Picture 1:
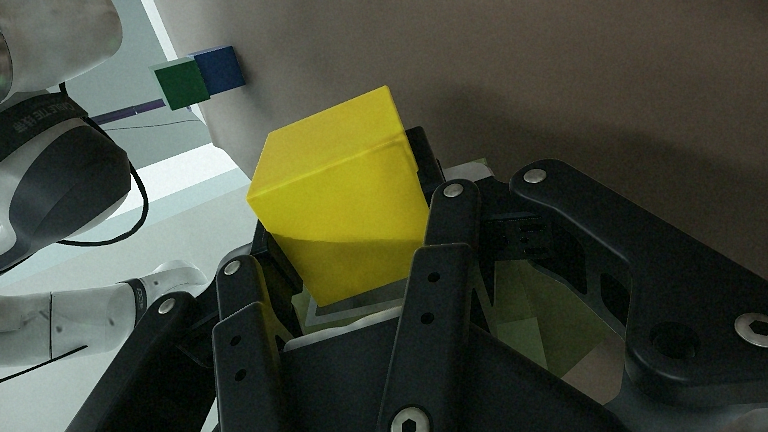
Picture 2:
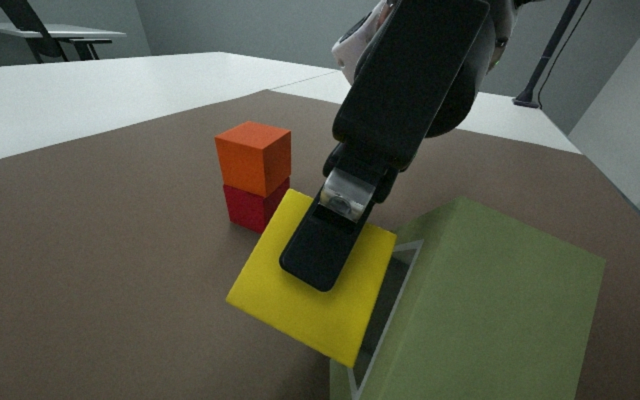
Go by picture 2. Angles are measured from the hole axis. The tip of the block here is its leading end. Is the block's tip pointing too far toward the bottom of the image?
No
